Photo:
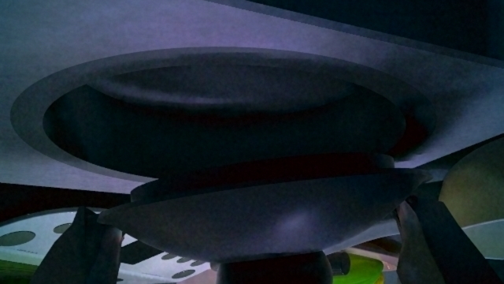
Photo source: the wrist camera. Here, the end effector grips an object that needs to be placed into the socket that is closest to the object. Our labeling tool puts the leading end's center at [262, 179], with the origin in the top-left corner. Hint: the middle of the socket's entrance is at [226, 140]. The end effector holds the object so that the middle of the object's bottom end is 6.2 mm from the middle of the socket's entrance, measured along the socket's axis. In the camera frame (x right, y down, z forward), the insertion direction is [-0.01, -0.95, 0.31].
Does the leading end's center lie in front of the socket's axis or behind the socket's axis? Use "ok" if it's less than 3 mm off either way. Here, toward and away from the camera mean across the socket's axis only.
Behind

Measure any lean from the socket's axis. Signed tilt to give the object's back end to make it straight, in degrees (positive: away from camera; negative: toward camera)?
-7°

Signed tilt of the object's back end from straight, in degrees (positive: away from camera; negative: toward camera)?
+7°

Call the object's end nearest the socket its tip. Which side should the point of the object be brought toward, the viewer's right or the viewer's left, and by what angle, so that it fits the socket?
The viewer's right, 7°

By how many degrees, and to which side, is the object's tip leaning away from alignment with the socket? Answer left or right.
7 degrees, left
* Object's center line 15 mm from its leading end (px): [272, 263]
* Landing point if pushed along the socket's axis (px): [261, 146]
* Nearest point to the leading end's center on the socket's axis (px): [226, 174]
